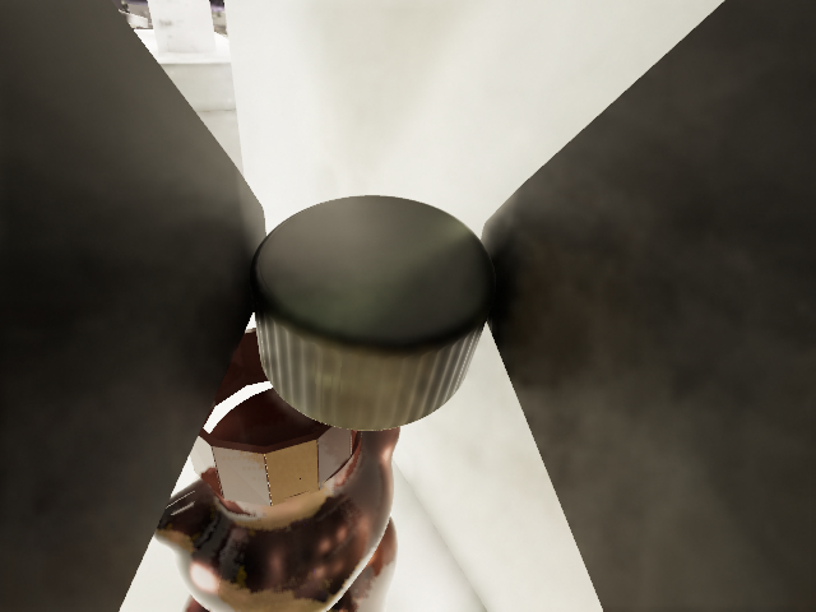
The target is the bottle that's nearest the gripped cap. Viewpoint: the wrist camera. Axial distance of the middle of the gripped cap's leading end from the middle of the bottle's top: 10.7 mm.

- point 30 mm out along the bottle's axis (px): (256, 240)
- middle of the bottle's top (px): (271, 379)
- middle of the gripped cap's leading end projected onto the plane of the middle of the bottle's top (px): (366, 378)
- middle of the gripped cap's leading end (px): (369, 336)
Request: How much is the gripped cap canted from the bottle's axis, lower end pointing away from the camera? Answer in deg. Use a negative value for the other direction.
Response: 11
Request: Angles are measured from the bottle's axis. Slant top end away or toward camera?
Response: away
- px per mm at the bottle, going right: 5.4
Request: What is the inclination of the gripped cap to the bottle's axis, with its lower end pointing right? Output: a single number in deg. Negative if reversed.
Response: 1
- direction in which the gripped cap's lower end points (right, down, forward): [-0.11, 0.67, 0.73]
